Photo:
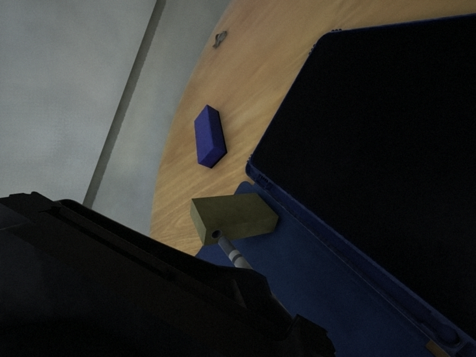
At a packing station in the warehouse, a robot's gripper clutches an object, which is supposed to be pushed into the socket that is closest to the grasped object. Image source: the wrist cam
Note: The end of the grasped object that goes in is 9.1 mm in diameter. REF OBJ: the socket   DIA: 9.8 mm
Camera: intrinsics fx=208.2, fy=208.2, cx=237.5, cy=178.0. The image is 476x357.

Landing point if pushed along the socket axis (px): [216, 228]
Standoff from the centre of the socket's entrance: 14.7 mm
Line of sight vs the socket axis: 48.8 deg
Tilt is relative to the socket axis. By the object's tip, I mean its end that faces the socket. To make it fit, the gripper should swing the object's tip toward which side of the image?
Right
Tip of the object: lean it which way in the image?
Right
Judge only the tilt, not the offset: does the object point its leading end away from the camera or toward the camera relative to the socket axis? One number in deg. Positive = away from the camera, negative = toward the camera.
0.6
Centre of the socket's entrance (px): [216, 234]
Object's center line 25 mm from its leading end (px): [238, 260]
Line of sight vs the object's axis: 50.7 deg
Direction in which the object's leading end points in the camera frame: [-0.54, -0.40, 0.74]
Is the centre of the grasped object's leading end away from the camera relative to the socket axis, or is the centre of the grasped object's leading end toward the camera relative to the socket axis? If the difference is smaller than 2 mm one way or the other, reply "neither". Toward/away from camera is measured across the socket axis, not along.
Toward
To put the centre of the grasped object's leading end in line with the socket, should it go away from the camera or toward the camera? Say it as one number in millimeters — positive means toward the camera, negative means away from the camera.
-6.5
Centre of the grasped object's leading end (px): [222, 240]
